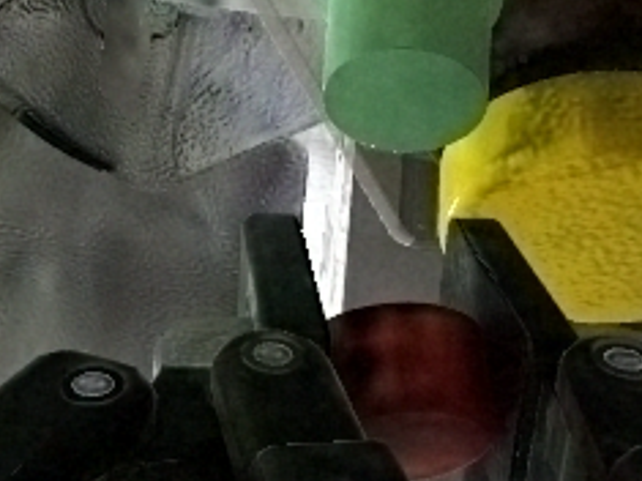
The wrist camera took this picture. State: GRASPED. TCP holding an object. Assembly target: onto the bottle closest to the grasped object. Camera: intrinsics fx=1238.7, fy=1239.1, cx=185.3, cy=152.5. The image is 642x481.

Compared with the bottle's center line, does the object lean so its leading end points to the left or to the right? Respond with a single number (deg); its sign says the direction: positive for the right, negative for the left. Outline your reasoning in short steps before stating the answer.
Leading end at x=386, y=348
10 mm back along its center line: x=396, y=423
If it were straight, that would be at x=382, y=422
The difference has a component of 14.6 px to the right
At about 8.47 px/mm, that's 14.6 / 8.47 = 1.7 mm
Its back end leans asin(1.7 / 10) = 10° that way, so its leading end points to the left
Final answer: -10

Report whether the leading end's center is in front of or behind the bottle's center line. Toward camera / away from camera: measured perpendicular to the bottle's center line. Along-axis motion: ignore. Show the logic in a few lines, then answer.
Leading end at x=386, y=348, bottle at x=403, y=103
Gap along the axis ≈ 29.9 mm
Pushed straight on, it lands at x=396, y=157
Its miss has a component of 54.3 px away from the viewer
Scale that way ≈ 4.58 px/mm
Offset = 54.3 / 4.58 = 11.9 mm
Final answer: behind
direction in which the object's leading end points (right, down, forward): [-0.03, -0.80, 0.60]
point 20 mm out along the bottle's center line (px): x=397, y=229
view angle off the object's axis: 63°
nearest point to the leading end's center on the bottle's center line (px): x=393, y=300
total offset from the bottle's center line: 11.8 mm
